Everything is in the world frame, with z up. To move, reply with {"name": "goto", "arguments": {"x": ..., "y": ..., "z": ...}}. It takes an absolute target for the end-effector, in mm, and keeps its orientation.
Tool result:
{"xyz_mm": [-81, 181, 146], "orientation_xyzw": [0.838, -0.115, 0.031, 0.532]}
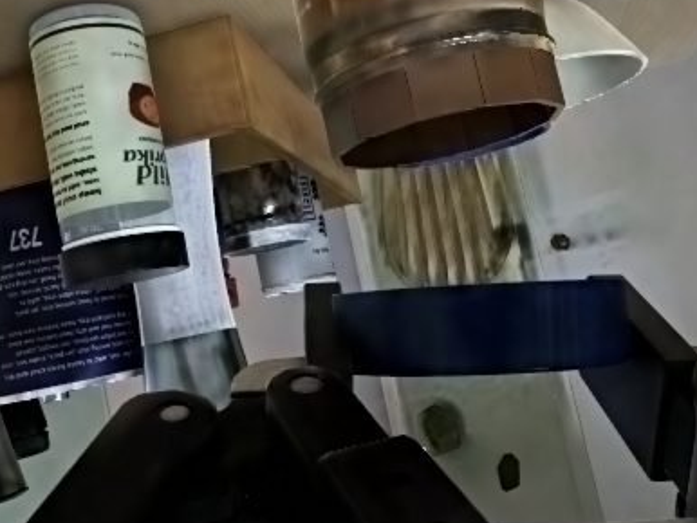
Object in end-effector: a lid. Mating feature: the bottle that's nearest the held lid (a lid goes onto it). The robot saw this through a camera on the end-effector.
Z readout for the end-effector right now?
146
